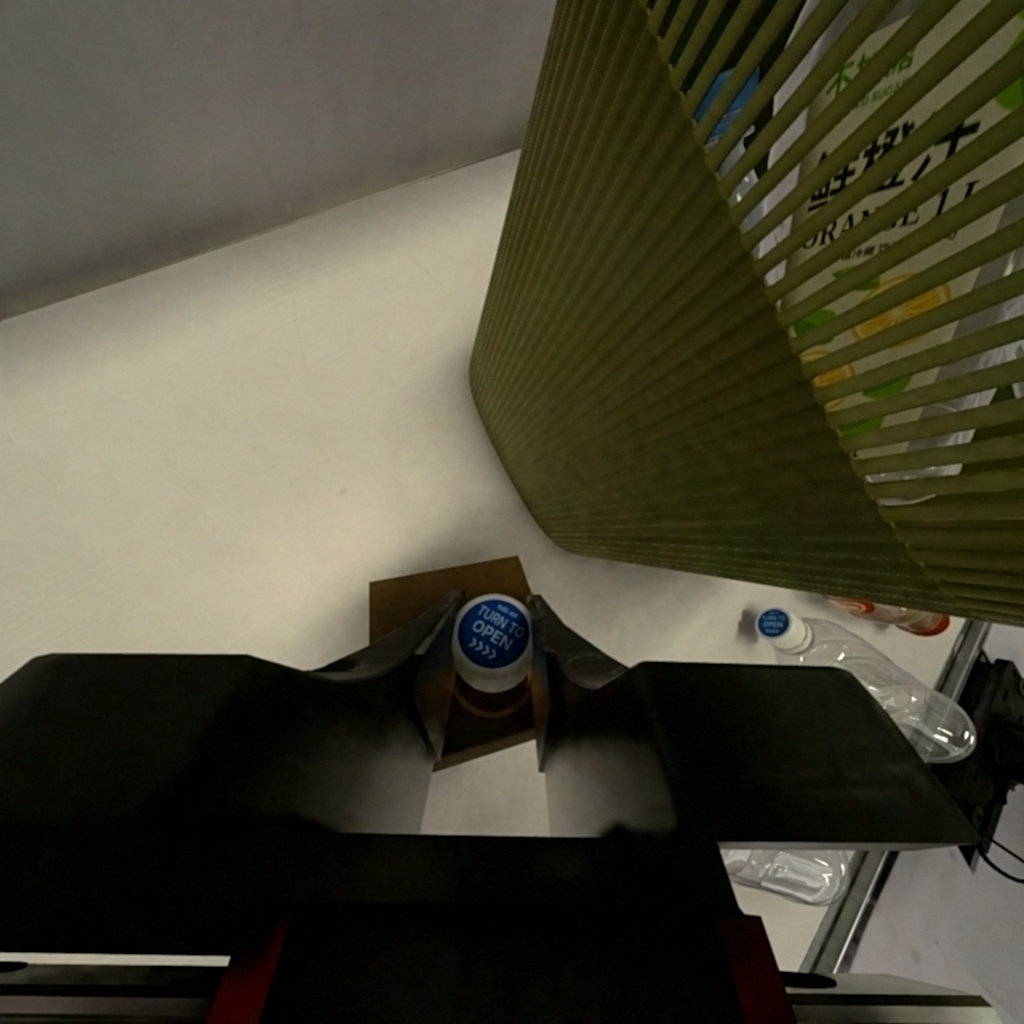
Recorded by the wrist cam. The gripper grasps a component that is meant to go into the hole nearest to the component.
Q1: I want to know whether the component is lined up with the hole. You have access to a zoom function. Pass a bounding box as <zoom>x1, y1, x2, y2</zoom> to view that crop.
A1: <zoom>420, 560, 600, 740</zoom>
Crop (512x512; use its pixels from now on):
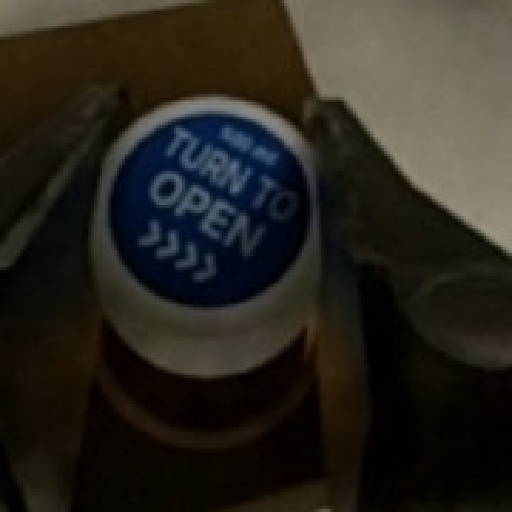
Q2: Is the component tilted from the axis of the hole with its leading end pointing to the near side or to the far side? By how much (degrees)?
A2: 0.6° to the far side
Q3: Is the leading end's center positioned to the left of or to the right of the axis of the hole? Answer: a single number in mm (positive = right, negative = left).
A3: -0.6
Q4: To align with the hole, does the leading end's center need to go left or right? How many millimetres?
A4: 0.6 mm right
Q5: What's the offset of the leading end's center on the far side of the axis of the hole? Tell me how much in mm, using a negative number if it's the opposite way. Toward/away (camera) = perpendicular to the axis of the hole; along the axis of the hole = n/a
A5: -0.5
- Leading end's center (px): [210, 251]
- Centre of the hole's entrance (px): [207, 308]
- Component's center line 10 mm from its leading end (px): [210, 220]
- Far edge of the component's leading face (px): [224, 145]
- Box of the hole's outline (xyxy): [99, 204, 314, 430]
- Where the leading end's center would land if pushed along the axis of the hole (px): [203, 311]
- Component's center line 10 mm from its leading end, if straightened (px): [215, 219]
